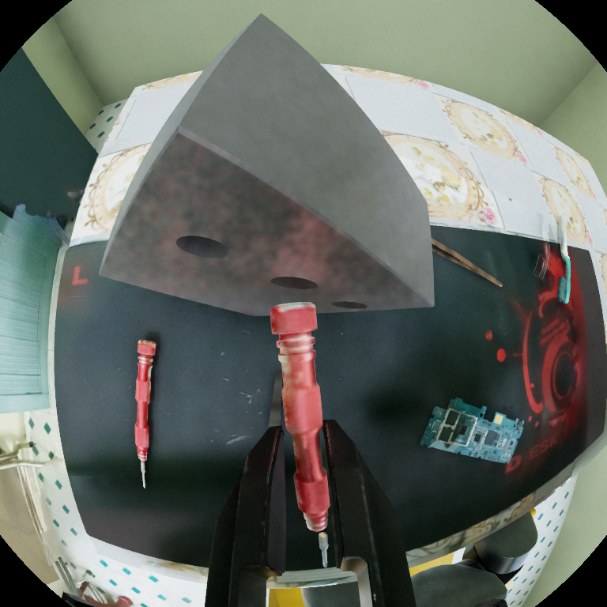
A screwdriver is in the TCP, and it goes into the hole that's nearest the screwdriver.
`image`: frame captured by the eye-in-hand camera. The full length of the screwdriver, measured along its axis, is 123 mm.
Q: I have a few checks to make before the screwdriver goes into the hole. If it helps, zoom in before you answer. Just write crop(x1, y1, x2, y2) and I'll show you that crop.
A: crop(210, 240, 420, 450)
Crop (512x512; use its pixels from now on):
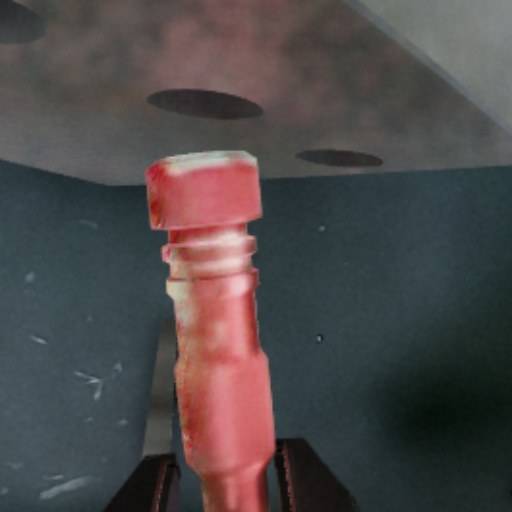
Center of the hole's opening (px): (205, 105)
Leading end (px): (200, 156)
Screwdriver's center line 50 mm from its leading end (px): (236, 493)
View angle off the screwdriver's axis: 84°
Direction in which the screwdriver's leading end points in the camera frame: [-0.10, -0.99, 0.09]
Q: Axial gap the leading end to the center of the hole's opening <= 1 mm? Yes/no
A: No
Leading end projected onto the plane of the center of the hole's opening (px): (206, 105)
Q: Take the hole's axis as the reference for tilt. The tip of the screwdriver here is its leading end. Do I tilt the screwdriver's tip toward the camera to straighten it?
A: No.
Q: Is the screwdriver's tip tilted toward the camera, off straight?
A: Yes.
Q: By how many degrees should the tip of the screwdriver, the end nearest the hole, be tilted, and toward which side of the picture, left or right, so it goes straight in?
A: 12° to the right
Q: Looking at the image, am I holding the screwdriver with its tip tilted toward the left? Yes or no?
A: Yes
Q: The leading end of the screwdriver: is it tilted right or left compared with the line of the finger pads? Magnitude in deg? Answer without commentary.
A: 0°
